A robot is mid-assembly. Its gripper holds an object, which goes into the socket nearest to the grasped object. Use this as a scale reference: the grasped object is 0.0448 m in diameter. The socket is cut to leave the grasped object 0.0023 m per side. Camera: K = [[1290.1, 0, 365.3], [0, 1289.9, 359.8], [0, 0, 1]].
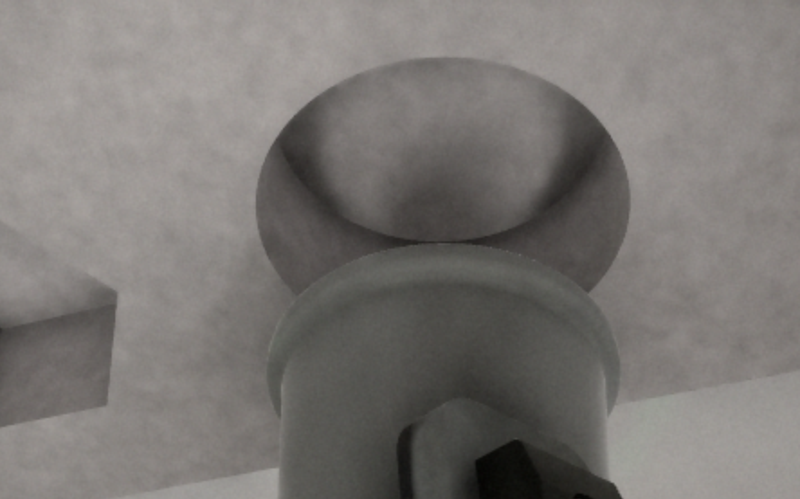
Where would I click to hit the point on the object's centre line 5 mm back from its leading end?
x=442, y=396
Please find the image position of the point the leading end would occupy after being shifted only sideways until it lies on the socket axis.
x=442, y=311
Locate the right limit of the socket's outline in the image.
x=629, y=215
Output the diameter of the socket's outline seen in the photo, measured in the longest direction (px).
374 px
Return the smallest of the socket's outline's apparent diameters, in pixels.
290 px
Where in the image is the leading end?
x=442, y=367
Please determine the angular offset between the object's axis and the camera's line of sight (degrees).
47°
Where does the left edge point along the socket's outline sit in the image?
x=256, y=220
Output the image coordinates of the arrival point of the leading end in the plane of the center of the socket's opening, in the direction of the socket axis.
x=441, y=273
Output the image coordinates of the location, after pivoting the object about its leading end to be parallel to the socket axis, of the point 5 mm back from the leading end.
x=442, y=396
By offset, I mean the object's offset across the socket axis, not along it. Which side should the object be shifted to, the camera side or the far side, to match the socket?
The camera side, 9.9 mm.
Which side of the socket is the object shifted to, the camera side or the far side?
The far side, 9.9 mm.
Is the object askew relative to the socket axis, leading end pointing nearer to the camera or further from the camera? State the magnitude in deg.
nearer, 1°
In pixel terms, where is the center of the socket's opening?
x=441, y=218
